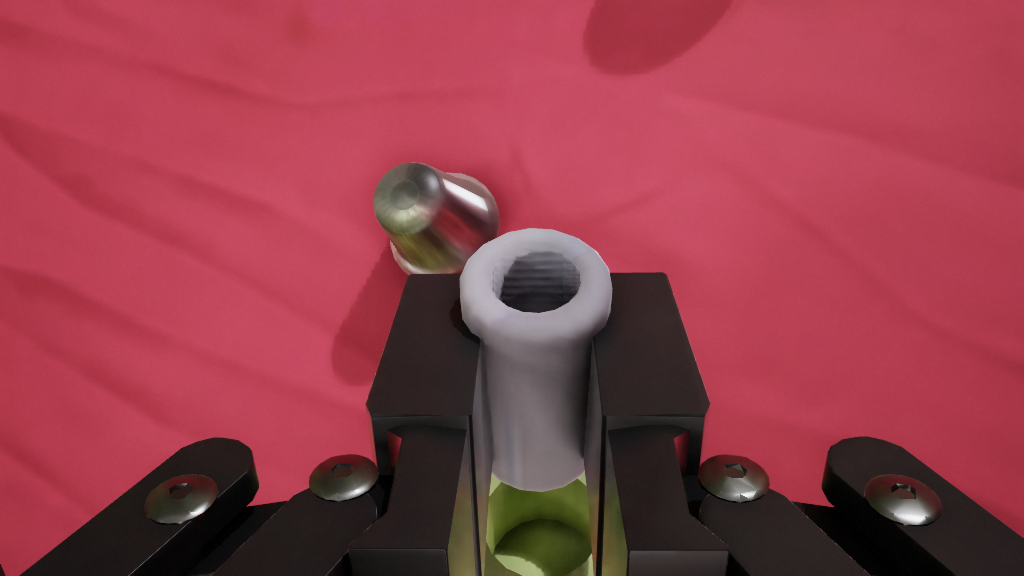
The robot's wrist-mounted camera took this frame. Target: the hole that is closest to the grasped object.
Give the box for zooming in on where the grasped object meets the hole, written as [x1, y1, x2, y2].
[340, 176, 740, 576]
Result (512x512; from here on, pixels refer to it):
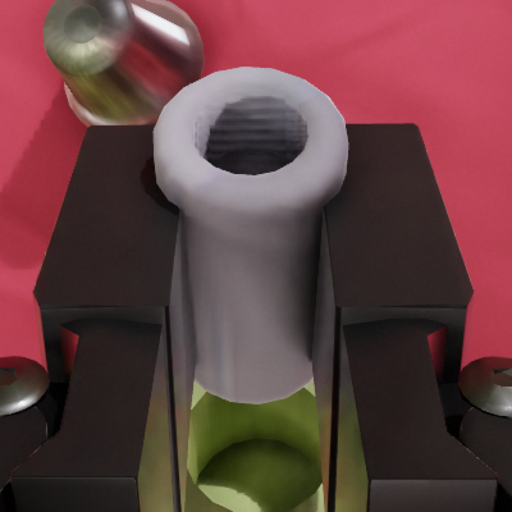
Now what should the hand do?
Shift the grasped object 2 mm to the near side. Then slide it straight in.
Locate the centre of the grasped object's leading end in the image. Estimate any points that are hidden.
(252, 338)
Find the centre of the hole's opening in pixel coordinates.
(258, 441)
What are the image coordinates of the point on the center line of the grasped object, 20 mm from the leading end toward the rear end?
(250, 178)
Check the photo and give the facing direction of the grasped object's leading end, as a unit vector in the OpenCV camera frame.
[0.03, 0.66, 0.75]
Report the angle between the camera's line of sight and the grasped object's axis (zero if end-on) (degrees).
31 degrees
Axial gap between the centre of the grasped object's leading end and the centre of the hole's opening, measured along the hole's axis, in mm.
15 mm
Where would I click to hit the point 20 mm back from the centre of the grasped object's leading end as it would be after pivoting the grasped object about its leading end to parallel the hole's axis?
(246, 181)
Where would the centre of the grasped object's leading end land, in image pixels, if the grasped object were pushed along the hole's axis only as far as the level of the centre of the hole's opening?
(255, 422)
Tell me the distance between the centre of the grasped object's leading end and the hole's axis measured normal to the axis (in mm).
2 mm
